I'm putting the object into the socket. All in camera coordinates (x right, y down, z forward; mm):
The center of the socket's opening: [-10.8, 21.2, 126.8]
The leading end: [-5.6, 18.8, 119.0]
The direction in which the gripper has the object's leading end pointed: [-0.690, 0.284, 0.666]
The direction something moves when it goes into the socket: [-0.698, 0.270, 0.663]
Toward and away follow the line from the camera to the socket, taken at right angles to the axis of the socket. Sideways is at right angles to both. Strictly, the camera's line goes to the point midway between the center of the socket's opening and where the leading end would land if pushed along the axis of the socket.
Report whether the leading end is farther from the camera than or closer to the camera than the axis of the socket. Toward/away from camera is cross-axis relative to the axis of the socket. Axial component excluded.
Closer

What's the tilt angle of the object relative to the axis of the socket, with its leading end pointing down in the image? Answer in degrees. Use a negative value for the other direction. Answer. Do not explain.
1

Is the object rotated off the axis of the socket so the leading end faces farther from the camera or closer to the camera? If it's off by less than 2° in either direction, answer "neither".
neither
